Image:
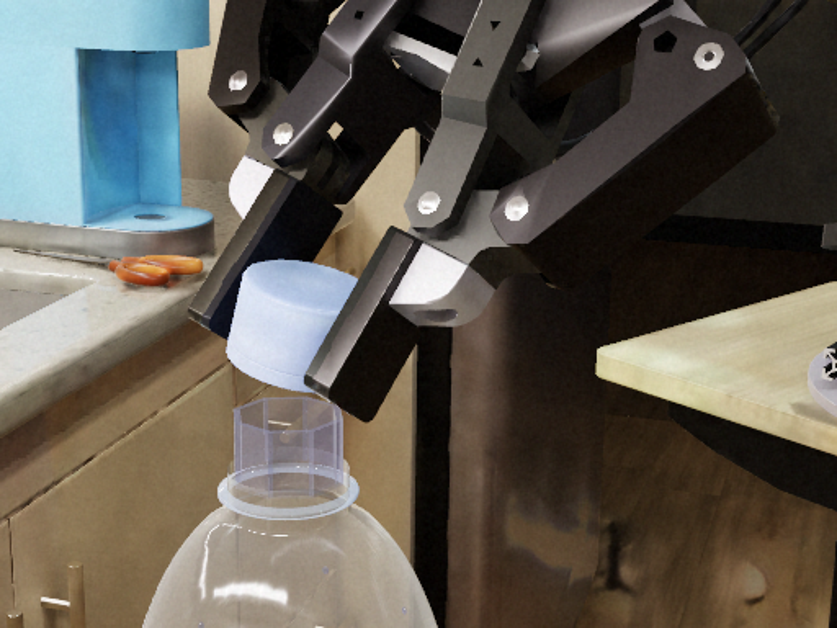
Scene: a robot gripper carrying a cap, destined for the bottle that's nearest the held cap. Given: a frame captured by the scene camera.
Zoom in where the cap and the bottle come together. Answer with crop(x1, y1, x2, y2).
crop(180, 260, 450, 530)
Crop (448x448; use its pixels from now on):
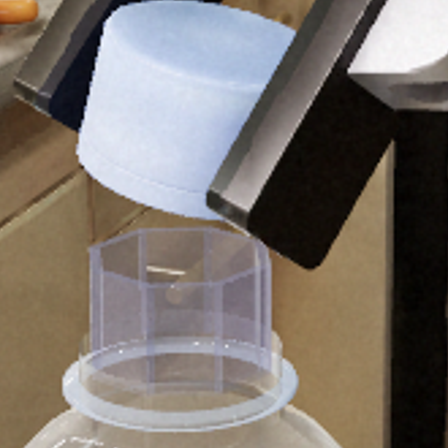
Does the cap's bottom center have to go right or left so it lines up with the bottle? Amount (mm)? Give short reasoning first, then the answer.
Bottom at (190, 170), bottle at (179, 256)
Gap along the axis ≈ 9.7 mm
Pushed straight on, it lands at (191, 241)
Its miss has a component of 11.9 px right
Scale that way ≈ 7.69 px/mm
Offset = 11.9 / 7.69 = 1.5 mm
=> left, 1.5 mm
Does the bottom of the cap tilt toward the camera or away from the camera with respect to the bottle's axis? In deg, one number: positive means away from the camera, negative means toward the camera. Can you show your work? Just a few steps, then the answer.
If it were straight, the cap would be seen about 72° from end-on
It's seen about 67° from end-on
Its top leans 72 - 67 = 5° toward the camera, so its bottom points away from the camera
=> 5
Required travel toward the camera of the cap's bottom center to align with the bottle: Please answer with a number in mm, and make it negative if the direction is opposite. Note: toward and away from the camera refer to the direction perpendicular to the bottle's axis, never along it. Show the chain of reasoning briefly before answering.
Bottom at (190, 170), bottle at (179, 256)
Gap along the axis ≈ 9.7 mm
Pushed straight on, it lands at (191, 241)
Its miss has a component of 14.5 px away from the camera
Scale that way ≈ 2.52 px/mm
Offset = 14.5 / 2.52 = 5.8 mm
=> 5.8
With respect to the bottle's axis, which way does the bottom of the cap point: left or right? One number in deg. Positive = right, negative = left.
-12
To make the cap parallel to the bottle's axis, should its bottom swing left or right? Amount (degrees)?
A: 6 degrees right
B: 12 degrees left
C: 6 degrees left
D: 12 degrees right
D
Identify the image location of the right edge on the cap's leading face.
(303, 191)
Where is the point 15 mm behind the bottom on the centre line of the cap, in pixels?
(213, 65)
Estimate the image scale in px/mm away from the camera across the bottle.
2.6
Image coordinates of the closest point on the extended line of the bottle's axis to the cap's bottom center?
(178, 184)
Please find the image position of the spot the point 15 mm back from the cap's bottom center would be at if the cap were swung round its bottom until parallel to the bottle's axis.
(189, 59)
